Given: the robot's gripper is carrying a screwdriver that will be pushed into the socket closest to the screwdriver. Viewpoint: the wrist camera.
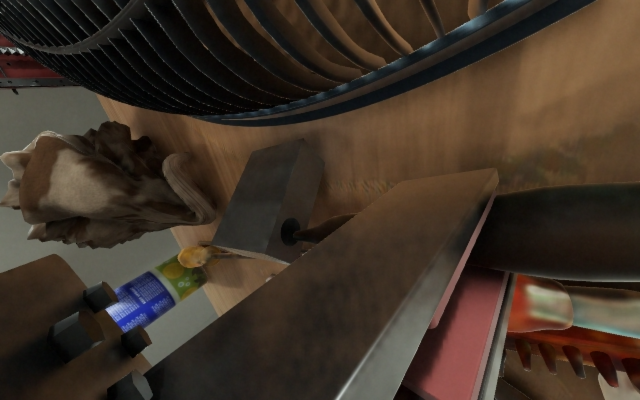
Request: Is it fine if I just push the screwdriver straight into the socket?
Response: No. Swing the screwdriver's rear end 4 degrees down in the image and 10 degrees farther from the camera, pivoting on its leading end. Move the screwdriver 1.8 mm up in the image and 3.4 mm closer to the camera. Then guide it straight in.

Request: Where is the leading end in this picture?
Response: x=295, y=235

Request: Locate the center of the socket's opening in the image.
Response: x=291, y=231

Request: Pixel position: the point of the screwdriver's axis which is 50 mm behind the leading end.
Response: x=387, y=234

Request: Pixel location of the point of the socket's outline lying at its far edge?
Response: x=300, y=232

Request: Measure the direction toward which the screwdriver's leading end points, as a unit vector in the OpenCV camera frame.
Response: [-0.70, 0.13, 0.70]

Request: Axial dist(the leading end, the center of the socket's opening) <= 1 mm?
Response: Yes

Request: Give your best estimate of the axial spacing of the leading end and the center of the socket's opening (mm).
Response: 0.2 mm

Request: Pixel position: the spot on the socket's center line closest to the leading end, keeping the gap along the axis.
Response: x=291, y=231

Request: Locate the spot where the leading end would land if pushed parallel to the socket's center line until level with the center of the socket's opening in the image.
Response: x=295, y=235

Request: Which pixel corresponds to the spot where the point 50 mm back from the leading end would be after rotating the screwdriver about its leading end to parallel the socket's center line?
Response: x=397, y=244

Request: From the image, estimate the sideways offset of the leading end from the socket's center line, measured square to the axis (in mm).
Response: 3.9 mm
